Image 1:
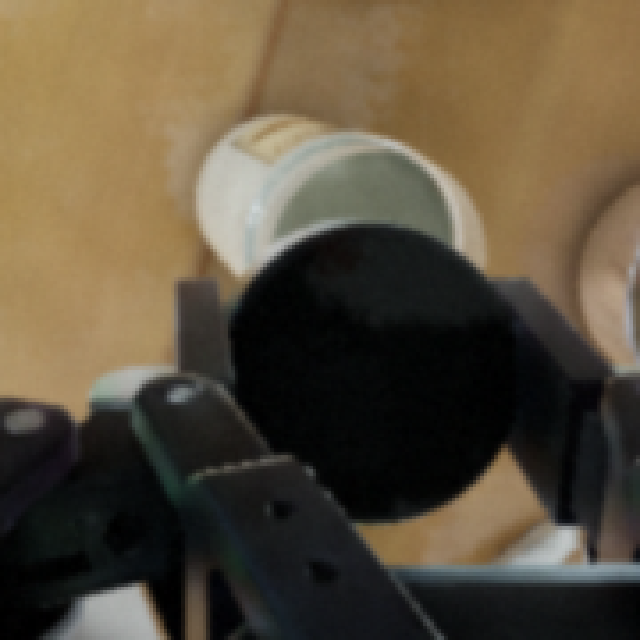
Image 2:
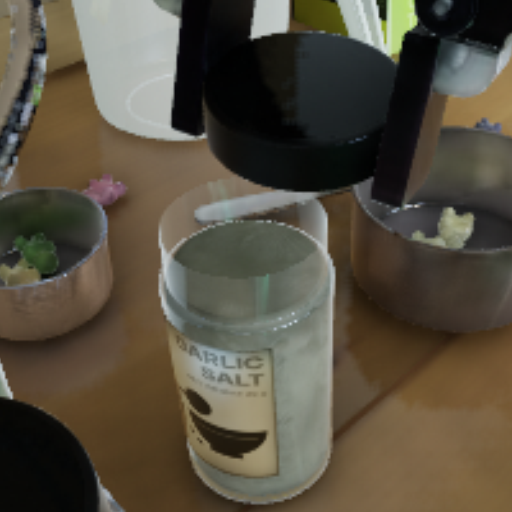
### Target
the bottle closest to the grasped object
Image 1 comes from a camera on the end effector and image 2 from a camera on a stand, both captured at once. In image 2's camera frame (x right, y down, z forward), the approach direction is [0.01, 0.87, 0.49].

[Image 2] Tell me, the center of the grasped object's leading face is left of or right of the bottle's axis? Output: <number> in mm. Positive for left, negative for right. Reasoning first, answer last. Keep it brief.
Leading end at (305, 126), bottle at (245, 265)
Gap along the axis ≈ 36.0 mm
Pushed straight on, it lands at (306, 251)
Its miss has a component of 61.4 px right
Scale that way ≈ 4.03 px/mm
Offset = 61.4 / 4.03 = 15.2 mm
Final answer: -15.2
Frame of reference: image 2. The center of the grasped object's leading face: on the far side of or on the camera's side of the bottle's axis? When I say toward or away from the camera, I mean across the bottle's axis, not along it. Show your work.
Image 2: leading end at (305, 126), bottle at (245, 265)
Image 1: leading end at (354, 360), bottle at (357, 247)
Let g be the gap along the axis, d the offset away from image 2's camera, and s the offset to the right in image 2
s ≈ 15.2 mm
In image 2 it looks 30.0 mm out along the axis: 0.77 g + 0.64 d - 0.03 s = 30.0
In image 1 it looks 8.9 mm out along the axis: 0.33 g + 0.83 d - 0.44 s = 8.9
Solving: g = 35.8 mm, d = 4.6 mm
Final answer: Far side
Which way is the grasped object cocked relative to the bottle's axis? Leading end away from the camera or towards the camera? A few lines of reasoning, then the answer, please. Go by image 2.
Leading end at (305, 126)
10 mm back along its center line: (305, 89)
If it were straight, that would be at (304, 86)
The difference has a component of 2.8 px towards the camera
At about 2.06 px/mm, that's 2.8 / 2.06 = 1.4 mm
Its rear end leans asin(1.4 / 10) = 8° that way, so its leading end points away from the camera
Final answer: Away
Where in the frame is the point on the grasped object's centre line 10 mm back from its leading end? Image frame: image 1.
(368, 372)
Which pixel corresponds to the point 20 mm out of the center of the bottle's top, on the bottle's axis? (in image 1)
(391, 268)
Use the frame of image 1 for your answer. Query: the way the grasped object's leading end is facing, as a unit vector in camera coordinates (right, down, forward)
[0.00, -0.01, 1.00]
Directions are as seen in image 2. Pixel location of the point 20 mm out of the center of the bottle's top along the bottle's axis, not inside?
(241, 198)
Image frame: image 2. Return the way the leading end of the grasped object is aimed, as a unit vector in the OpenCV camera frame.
[-0.01, 0.80, 0.60]
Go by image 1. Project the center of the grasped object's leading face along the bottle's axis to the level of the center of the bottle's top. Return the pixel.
(301, 306)
